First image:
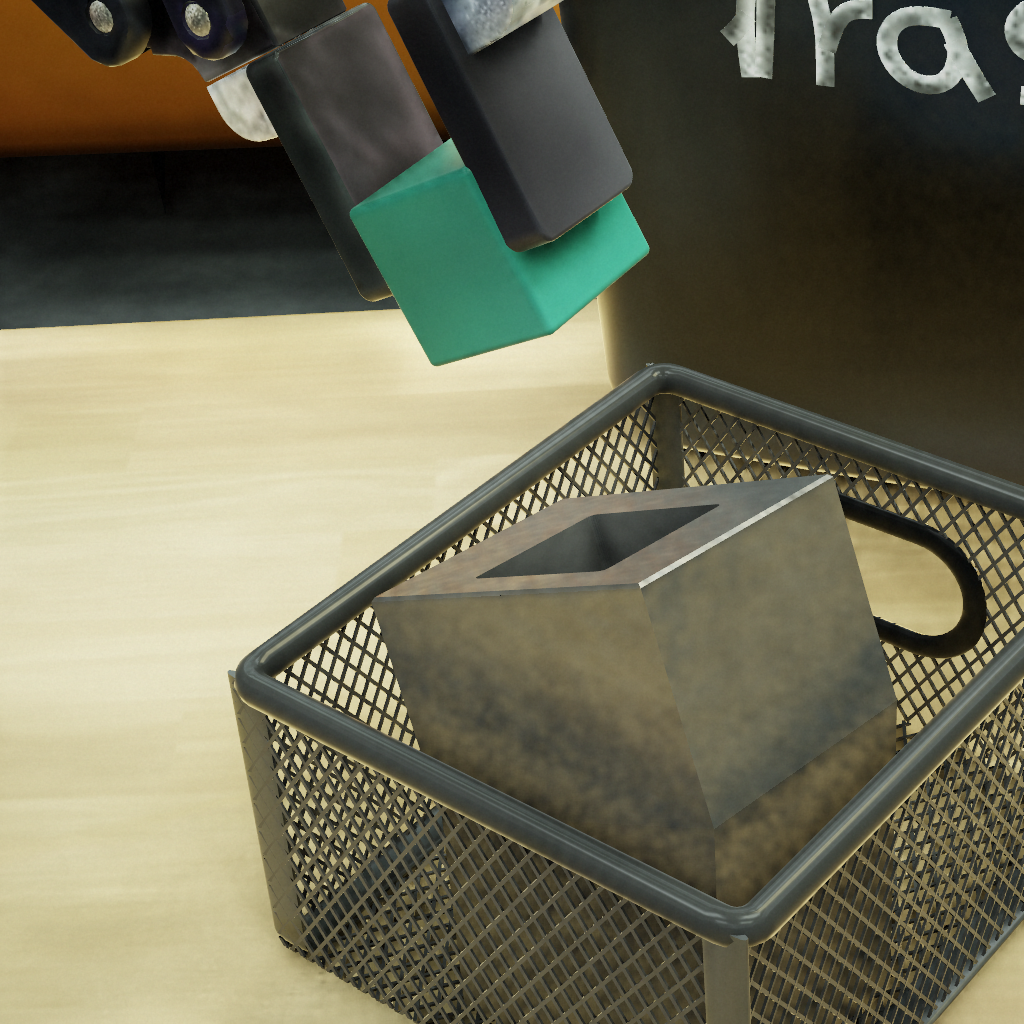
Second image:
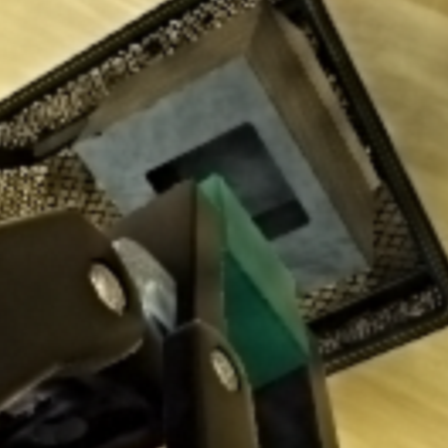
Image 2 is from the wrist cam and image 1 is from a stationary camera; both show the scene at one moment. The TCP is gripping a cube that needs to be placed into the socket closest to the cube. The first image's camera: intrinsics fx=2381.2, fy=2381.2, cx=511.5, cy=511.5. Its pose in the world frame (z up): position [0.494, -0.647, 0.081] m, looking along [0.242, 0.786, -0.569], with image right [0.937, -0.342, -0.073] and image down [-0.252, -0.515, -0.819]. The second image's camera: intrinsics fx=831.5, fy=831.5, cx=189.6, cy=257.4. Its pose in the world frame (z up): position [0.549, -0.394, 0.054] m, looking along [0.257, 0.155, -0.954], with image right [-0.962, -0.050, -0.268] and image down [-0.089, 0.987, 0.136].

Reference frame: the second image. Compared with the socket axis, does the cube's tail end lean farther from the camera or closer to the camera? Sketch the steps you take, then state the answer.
Leading end at (196, 260)
10 mm back along its center line: (198, 292)
If it were straight, that would be at (185, 293)
The difference has a component of 4.4 px closer to the camera
At about 4.74 px/mm, that's 4.4 / 4.74 = 0.9 mm
Its tail end leans asin(0.9 / 10) = 5° that way, so its leading end points farther from the camera
Answer: closer
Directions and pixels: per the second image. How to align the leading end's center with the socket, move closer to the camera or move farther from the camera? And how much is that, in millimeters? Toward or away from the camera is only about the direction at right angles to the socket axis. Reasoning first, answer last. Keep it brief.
The second image: leading end at (196, 260), socket at (227, 198)
The first image: leading end at (542, 310), socket at (597, 541)
Let g be the gap along the axis, d the offset away from the second image's camera, and s the offset to the right in the second image
s ≈ -2.4 mm
In the second image it looks 12.1 mm out along the axis: 0.51 g + 0.86 d + 0.01 s = 12.1
In the first image it looks 33.3 mm out along the axis: 0.98 g + 0.22 d + 0.01 s = 33.3
Solving: g = 35.6 mm, d = -7.0 mm
Answer: farther, 7.0 mm
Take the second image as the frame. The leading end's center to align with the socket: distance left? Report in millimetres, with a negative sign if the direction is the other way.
-2.4
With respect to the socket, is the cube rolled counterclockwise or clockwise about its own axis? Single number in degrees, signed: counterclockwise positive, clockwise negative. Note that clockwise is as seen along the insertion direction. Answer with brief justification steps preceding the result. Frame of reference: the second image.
Across its leading end, its midline runs from (138, 294) to (257, 225)
Matched to the socket, that would run from (137, 293) to (258, 226)
So it's rolled about 1° counterclockwise
Answer: +1
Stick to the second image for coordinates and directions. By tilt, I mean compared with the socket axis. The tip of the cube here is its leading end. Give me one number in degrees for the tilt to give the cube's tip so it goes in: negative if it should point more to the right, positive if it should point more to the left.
-11°
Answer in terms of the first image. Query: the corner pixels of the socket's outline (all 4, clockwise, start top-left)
(472, 578), (592, 514), (723, 503), (603, 571)
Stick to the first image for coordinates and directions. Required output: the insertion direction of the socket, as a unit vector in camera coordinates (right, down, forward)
[0.29, 0.94, 0.20]
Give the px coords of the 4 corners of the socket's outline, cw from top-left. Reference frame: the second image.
(142, 173), (249, 120), (312, 223), (207, 267)
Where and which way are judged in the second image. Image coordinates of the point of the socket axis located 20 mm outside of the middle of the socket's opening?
(213, 248)
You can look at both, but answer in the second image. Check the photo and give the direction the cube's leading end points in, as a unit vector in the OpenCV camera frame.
[-0.03, -0.52, 0.85]
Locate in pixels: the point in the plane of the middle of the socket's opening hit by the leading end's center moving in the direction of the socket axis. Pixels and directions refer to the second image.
(225, 166)
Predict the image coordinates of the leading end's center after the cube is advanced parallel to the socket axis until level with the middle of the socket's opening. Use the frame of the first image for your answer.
(615, 547)
